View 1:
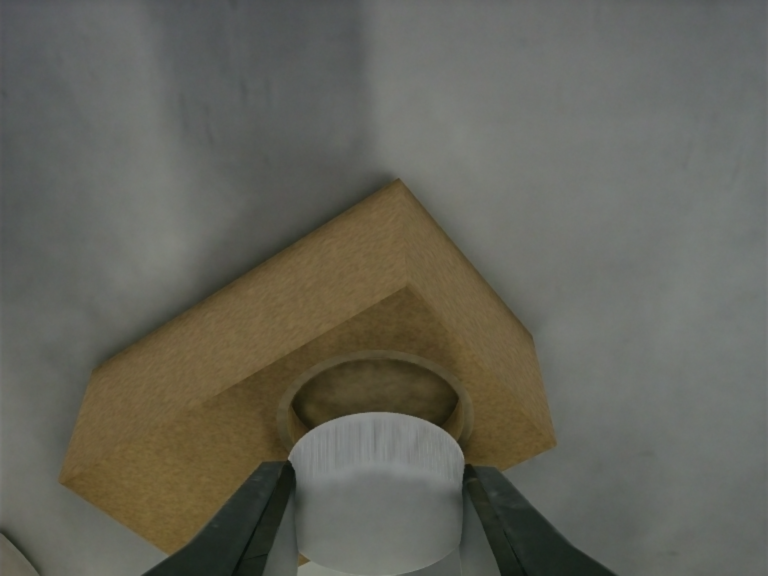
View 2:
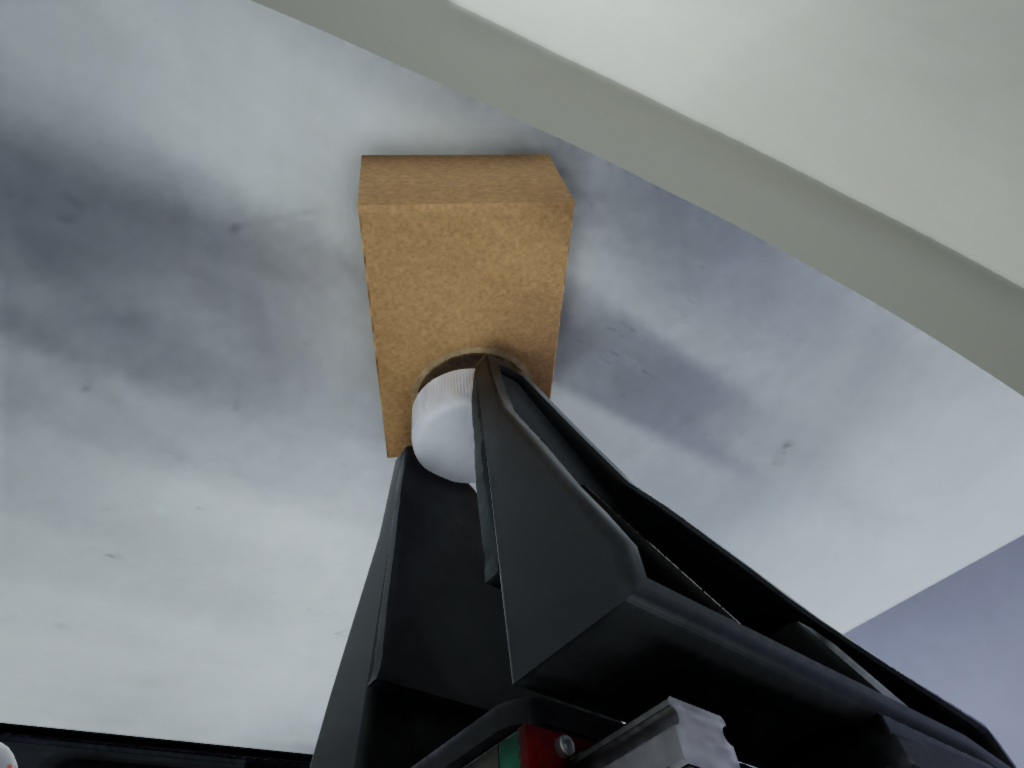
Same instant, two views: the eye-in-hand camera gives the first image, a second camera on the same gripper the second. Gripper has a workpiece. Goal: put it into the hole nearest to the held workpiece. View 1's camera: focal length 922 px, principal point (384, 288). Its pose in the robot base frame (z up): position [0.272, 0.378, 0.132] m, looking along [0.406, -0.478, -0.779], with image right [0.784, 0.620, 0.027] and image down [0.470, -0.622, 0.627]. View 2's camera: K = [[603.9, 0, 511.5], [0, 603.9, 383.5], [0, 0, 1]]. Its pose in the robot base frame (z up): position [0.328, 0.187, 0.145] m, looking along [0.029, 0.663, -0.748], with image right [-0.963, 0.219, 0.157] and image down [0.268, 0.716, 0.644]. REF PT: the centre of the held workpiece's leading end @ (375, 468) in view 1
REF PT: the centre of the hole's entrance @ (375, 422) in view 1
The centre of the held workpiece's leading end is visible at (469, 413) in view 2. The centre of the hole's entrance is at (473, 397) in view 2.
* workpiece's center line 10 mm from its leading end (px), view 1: (377, 523)
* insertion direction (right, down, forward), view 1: [-0.03, -0.63, 0.78]
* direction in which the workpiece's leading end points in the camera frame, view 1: [-0.03, -0.68, 0.74]
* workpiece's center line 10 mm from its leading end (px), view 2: (471, 441)
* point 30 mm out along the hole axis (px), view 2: (488, 486)
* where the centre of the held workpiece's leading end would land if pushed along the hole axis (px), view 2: (466, 393)
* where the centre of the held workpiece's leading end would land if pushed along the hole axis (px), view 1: (374, 432)
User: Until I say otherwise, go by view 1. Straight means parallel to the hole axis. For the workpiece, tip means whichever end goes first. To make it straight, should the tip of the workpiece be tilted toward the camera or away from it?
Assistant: The tip should be tilted 4° away from the camera.
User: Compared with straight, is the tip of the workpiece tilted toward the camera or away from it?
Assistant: The tip is tilted 4° toward the camera.
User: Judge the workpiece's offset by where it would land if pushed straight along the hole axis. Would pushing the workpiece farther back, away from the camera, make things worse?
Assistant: Yes
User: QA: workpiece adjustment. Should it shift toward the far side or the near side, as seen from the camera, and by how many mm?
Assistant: Near side, 2.4 mm
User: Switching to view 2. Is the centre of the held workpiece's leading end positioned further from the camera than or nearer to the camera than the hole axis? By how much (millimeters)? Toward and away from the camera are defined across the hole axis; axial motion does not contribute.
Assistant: nearer, 1.8 mm
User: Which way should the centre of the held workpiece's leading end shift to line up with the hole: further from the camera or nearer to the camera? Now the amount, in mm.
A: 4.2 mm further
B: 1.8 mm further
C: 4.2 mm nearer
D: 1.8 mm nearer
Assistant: B
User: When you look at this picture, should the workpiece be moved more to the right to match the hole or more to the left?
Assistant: right
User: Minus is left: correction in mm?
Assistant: 1.7 mm
